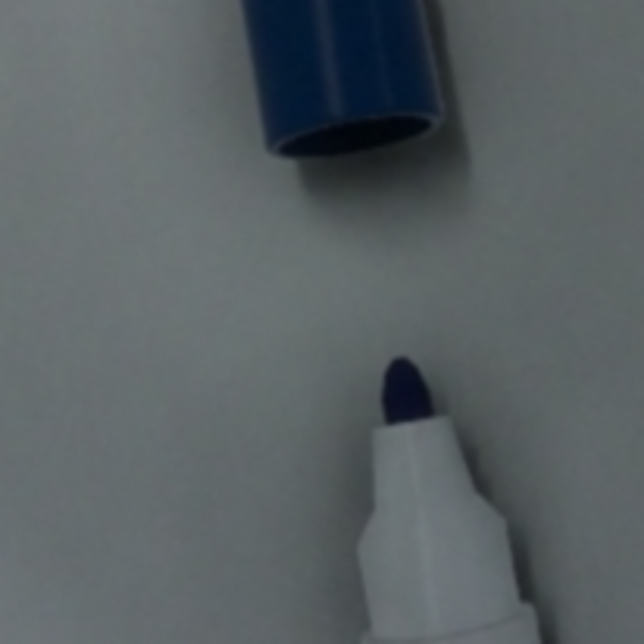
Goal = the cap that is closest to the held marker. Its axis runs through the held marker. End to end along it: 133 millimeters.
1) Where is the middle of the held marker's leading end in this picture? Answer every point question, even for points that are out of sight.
[398, 357]
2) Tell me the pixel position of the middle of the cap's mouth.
[355, 137]
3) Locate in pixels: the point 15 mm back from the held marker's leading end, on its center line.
[428, 522]
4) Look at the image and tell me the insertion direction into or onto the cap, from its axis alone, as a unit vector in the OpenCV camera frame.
[-0.18, -0.98, 0.02]
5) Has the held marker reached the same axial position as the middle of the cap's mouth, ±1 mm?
No
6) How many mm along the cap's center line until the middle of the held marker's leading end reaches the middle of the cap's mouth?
20 mm
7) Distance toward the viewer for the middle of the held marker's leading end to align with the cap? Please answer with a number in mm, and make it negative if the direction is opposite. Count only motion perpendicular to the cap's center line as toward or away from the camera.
2
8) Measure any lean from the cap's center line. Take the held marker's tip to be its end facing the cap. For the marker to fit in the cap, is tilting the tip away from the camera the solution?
No
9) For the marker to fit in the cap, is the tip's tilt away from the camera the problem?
Yes
